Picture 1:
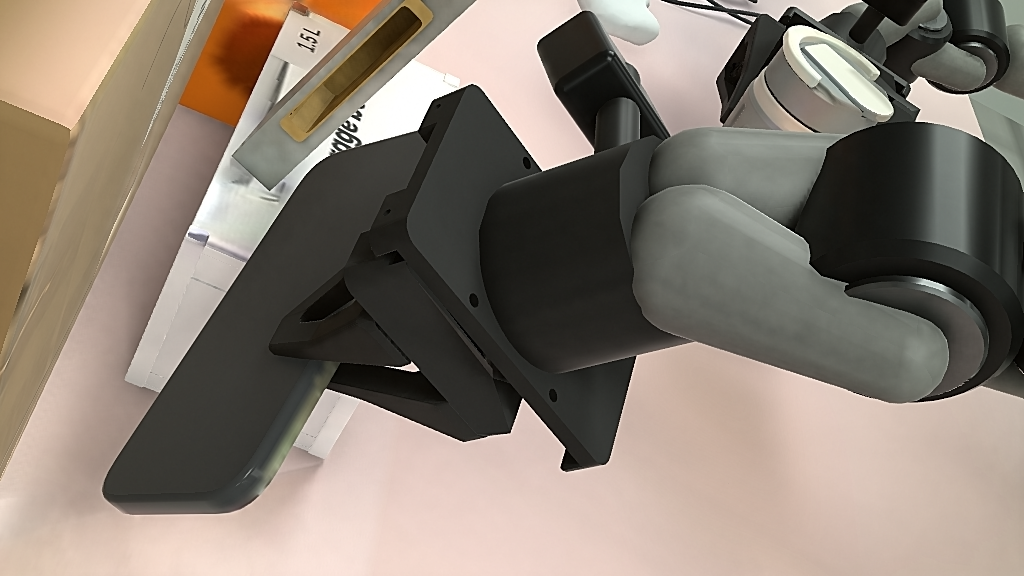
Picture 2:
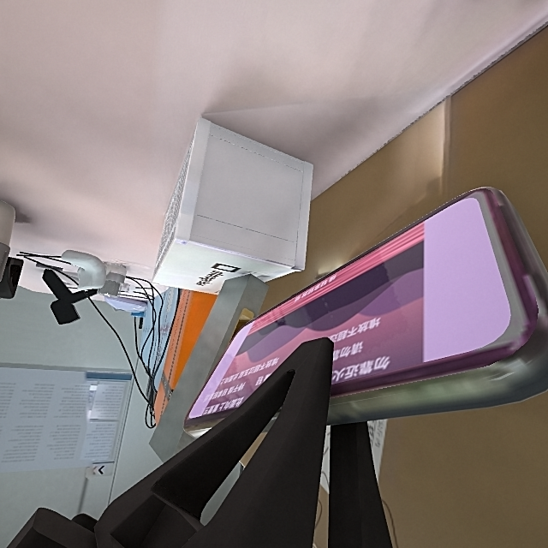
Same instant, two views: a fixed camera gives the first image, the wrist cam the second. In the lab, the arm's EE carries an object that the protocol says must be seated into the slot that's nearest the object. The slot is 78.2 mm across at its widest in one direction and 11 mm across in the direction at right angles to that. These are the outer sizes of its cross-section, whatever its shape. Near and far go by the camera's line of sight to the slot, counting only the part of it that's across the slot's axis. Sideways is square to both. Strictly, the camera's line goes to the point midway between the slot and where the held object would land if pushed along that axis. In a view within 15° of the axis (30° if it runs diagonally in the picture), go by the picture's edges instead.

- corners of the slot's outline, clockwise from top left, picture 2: (241, 313), (251, 319), (214, 412), (201, 408)
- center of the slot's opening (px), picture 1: (353, 72)
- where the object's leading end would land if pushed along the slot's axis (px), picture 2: (191, 367)
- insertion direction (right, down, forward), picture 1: [0.24, -0.55, 0.80]
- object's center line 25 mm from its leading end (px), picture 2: (237, 367)
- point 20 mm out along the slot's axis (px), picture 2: (240, 363)
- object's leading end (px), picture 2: (217, 376)
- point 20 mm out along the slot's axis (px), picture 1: (336, 93)
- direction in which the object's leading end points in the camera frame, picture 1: [0.37, -0.74, 0.57]
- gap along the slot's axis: 43.5 mm
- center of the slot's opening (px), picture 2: (228, 360)
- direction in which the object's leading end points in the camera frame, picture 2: [-0.59, 0.43, 0.68]

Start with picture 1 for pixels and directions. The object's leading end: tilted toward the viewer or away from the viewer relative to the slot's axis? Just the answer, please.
toward

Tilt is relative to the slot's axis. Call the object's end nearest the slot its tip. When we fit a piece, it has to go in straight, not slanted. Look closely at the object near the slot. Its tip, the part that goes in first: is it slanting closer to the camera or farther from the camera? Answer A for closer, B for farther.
A
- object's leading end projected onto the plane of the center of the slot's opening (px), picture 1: (423, 96)

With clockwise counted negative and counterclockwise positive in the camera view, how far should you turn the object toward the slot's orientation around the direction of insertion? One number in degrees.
+16°
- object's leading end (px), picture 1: (390, 146)
